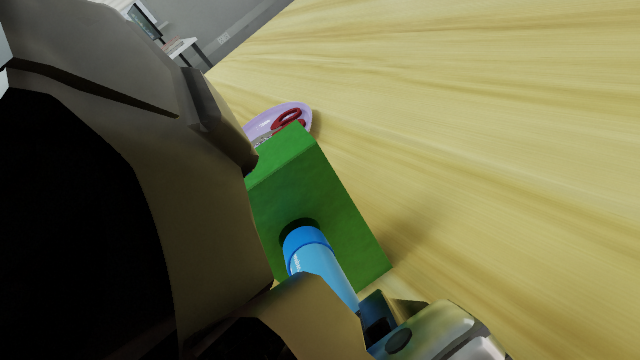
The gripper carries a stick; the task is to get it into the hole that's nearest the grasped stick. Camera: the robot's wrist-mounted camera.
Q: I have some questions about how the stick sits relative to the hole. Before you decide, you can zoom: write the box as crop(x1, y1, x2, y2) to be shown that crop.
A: crop(220, 200, 360, 340)
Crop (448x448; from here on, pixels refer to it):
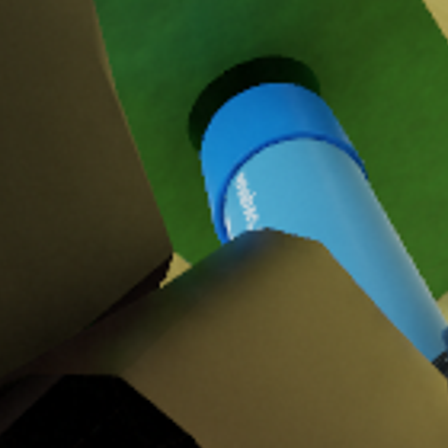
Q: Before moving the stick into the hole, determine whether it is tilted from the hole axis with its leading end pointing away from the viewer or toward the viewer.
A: away
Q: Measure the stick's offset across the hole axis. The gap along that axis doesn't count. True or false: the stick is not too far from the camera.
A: True
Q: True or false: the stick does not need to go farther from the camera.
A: False
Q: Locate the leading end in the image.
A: [270, 146]
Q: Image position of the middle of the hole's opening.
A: [255, 112]
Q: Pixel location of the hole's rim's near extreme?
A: [233, 65]
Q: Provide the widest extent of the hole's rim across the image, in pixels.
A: 142
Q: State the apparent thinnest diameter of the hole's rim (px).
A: 97
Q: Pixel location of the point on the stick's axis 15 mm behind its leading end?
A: [286, 187]
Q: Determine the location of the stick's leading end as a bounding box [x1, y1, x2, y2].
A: [201, 81, 337, 209]
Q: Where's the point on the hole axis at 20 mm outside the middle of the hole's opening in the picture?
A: [290, 183]
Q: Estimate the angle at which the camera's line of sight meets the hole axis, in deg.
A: 46
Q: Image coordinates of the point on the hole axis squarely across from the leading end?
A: [275, 153]
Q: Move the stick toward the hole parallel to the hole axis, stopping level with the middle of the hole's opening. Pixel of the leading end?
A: [250, 104]
